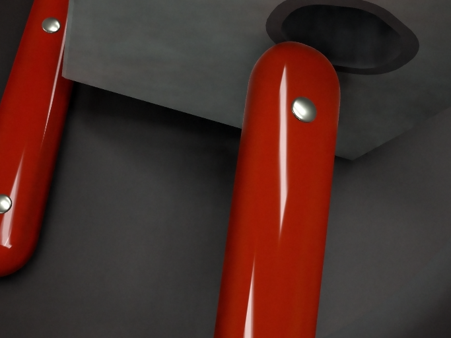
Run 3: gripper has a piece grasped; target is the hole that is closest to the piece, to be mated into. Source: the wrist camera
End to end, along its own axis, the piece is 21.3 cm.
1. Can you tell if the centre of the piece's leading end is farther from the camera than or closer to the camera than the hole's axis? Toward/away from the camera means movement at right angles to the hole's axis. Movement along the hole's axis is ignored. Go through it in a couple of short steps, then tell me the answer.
Leading end at [299, 48], hole at [342, 39]
Gap along the axis ≈ 0.5 mm
Pushed straight in, it lands at [300, 46]
Its miss has a component of 10.5 px farther from the camera
Scale that way ≈ 3.07 px/mm
Offset = 10.5 / 3.07 = 3.4 mm
So: Farther

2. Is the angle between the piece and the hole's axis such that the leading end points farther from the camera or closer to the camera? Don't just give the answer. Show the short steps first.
Leading end at [299, 48]
50 mm back along its center line: [268, 306]
If it were straight, that would be at [268, 309]
The difference has a component of 2.8 px closer to the camera
At about 0.7 px/mm, that's 2.8 / 0.7 = 4.0 mm
Its tail end leans asin(4.0 / 50) = 5° that way, so its leading end points farther from the camera
So: Farther

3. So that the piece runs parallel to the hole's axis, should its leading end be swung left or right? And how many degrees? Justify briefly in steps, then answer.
Leading end at [299, 48]
50 mm back along its center line: [268, 306]
If it were straight, that would be at [268, 309]
The difference has a component of 0.9 px right
At about 6.21 px/mm, that's 0.9 / 6.21 = 0.1 mm
Its tail end leans asin(0.1 / 50) = 0° that way
So: 0 deg

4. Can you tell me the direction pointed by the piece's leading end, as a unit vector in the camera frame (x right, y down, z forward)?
[0.13, -0.91, 0.38]
